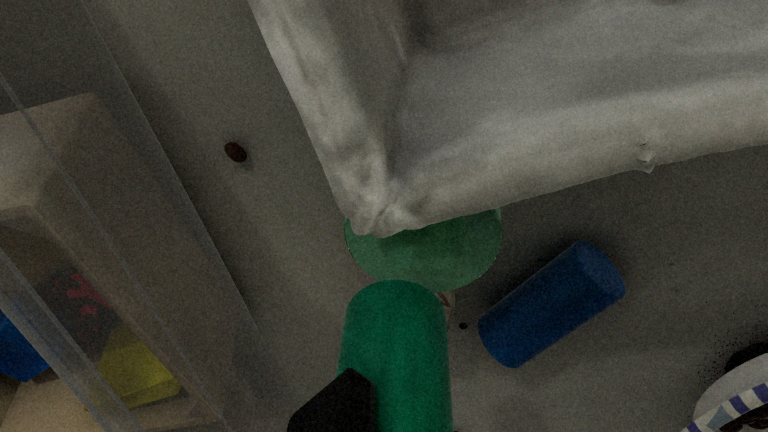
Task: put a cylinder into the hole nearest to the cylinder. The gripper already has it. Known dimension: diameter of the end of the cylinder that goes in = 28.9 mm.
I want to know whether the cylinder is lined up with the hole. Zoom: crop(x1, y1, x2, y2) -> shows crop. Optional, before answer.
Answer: crop(220, 12, 640, 432)
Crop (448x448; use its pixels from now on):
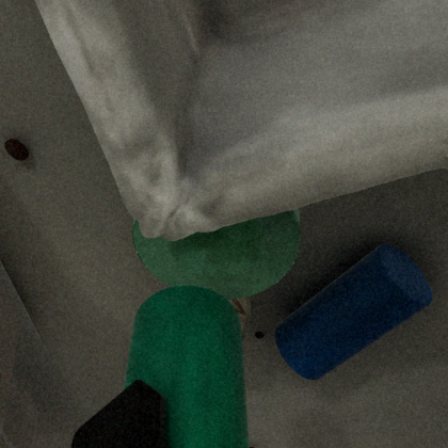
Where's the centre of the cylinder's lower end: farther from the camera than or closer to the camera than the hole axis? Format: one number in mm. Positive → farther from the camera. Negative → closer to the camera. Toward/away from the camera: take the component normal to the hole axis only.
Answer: 2.5
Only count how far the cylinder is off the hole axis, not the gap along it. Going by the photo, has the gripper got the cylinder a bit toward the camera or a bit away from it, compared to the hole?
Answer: A bit away from the camera, 2.5 mm.
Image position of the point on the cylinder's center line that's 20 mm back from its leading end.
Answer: (185, 382)
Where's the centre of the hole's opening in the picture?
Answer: (215, 240)
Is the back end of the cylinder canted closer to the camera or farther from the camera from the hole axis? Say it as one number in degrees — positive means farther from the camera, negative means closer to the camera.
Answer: -7
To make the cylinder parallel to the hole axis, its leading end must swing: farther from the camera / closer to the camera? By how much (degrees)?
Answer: 7° closer
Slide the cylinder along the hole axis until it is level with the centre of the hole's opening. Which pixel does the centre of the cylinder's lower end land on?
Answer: (198, 245)
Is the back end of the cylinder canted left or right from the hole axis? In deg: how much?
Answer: 4° right
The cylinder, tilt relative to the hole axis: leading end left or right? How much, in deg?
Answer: 4° left
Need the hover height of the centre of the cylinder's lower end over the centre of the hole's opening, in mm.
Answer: 34.4
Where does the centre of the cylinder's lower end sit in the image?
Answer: (187, 327)
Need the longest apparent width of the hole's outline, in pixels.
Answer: 98
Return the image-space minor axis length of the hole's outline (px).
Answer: 75
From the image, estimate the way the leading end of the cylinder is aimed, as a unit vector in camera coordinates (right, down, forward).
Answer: [0.04, -0.51, 0.86]
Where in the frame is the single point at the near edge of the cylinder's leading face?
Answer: (191, 284)
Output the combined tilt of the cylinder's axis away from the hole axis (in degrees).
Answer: 8
